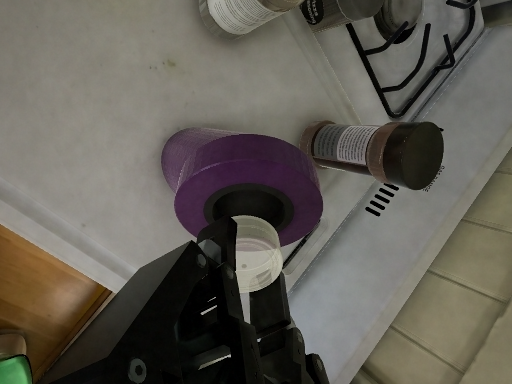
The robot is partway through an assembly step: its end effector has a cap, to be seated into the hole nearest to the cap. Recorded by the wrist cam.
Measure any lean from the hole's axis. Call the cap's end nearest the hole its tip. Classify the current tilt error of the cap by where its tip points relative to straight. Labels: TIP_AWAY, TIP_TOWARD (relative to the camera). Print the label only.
TIP_AWAY

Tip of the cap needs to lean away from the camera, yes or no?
No

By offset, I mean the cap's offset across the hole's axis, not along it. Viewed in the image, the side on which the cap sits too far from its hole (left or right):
Left

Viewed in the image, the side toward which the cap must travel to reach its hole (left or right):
Right

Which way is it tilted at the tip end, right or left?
left

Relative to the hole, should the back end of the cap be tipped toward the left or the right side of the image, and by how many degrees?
Toward the left side, 3 degrees
